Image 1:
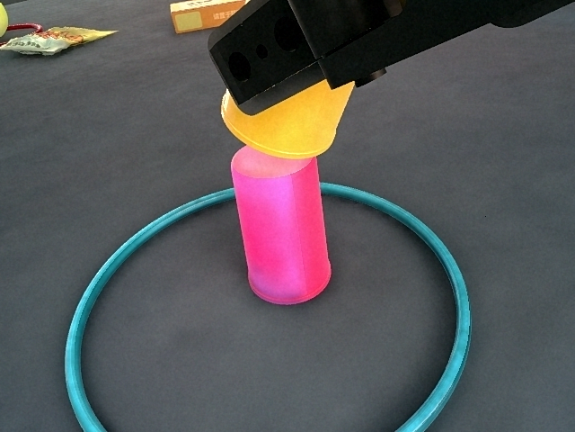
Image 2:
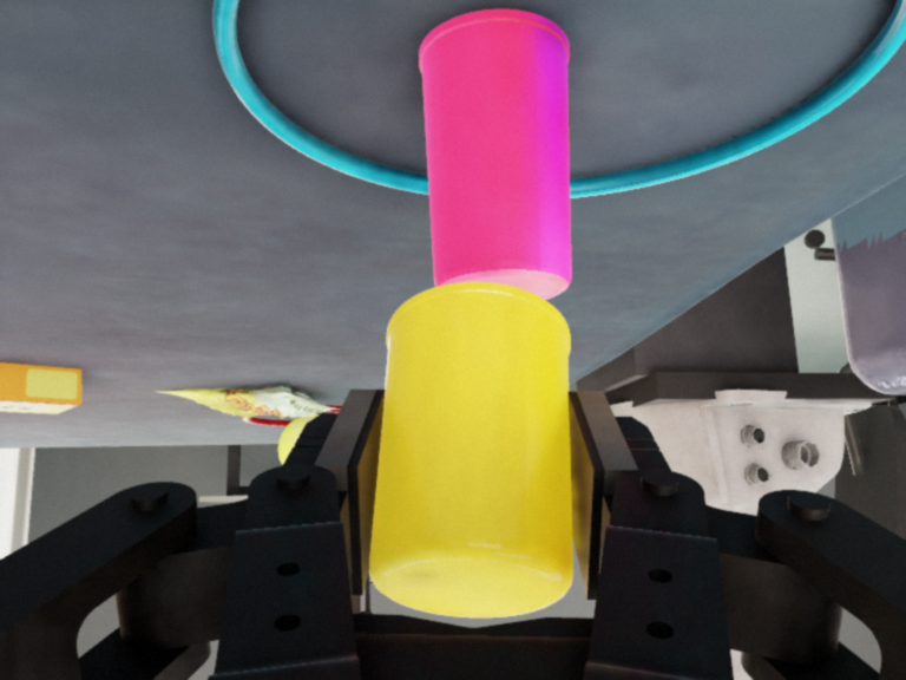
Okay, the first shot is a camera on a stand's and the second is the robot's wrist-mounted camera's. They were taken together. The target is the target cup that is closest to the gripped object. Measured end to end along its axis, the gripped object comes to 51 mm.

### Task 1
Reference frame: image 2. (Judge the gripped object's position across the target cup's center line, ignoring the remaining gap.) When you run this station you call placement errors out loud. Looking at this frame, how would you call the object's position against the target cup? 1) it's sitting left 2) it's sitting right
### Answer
1

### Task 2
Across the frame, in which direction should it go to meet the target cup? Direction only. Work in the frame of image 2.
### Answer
right

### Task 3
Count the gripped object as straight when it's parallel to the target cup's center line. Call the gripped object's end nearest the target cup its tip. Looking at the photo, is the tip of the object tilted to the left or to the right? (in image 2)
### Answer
To the right.

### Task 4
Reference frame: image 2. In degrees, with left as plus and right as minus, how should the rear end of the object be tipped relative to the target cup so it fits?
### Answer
-3°

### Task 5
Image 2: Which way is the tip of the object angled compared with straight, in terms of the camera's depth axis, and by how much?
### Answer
Away from the camera, 24°

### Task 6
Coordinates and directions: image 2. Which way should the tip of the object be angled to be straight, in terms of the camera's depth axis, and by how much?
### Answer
Toward the camera, 24°
